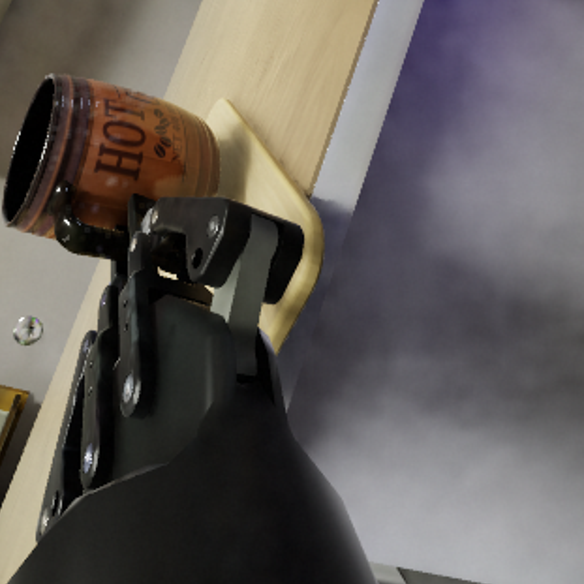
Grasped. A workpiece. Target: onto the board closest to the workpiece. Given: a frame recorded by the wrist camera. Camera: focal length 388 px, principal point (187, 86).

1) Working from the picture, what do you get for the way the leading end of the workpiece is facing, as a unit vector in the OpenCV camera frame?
[0.80, 0.32, 0.51]

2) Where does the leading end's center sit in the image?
(181, 178)

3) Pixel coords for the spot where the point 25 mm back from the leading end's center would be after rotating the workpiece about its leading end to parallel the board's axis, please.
(148, 165)

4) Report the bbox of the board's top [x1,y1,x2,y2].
[160, 91, 324, 506]

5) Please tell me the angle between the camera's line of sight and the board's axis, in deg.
71

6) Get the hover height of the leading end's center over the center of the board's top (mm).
31.9

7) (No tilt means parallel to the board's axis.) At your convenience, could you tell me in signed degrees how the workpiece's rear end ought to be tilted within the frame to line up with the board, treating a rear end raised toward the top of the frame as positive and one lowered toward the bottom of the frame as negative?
+6°

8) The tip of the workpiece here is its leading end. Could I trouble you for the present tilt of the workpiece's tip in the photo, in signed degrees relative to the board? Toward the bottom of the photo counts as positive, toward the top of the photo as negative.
-6°

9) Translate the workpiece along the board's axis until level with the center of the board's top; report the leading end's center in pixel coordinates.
(223, 193)

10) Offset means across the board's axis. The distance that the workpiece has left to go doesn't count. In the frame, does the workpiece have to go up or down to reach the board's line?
It has to go down in the frame.

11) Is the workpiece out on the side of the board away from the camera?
No

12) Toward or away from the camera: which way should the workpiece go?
Away from the camera

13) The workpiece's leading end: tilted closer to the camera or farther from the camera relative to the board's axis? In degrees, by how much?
20 degrees farther

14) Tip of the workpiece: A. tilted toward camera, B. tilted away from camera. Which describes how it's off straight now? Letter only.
B

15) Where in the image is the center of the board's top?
(204, 222)
